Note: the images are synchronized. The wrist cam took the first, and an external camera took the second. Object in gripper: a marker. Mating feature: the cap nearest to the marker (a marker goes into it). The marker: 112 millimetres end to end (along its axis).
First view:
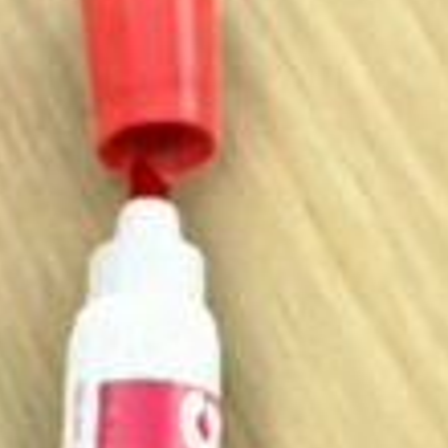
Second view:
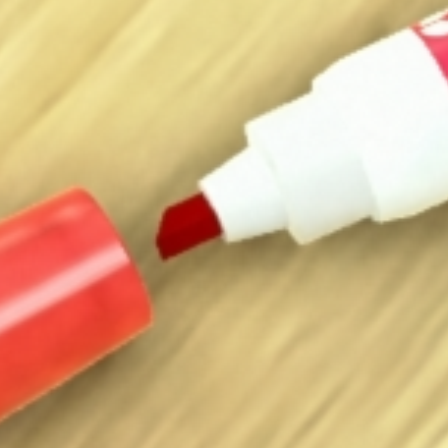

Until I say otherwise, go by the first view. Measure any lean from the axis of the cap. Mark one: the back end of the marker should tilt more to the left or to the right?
right

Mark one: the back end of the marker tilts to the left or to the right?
left
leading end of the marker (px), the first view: (144, 164)
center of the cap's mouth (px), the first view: (156, 149)
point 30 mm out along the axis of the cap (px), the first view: (172, 379)
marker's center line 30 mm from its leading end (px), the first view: (136, 398)
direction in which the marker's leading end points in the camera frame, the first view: [-0.07, -0.85, 0.52]
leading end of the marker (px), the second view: (154, 245)
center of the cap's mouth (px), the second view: (114, 255)
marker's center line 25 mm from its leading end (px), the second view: (390, 136)
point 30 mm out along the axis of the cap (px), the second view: (384, 107)
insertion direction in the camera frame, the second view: [-0.86, 0.47, -0.23]
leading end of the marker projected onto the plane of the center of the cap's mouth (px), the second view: (123, 261)
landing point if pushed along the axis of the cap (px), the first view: (142, 140)
